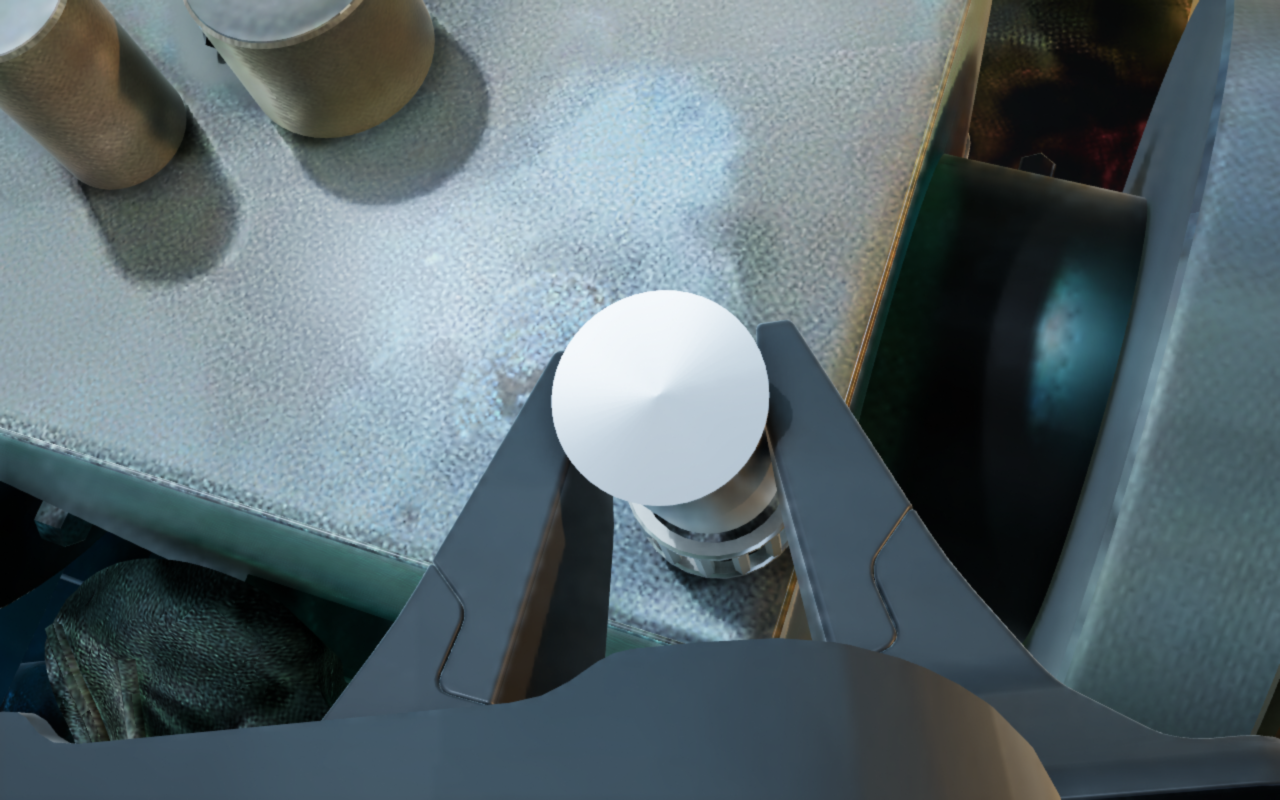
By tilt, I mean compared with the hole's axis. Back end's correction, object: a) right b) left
a

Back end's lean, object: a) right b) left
b

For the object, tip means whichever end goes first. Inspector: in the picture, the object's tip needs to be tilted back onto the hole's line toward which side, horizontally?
Left

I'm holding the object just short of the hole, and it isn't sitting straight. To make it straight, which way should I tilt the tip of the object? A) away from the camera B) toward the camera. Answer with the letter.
B
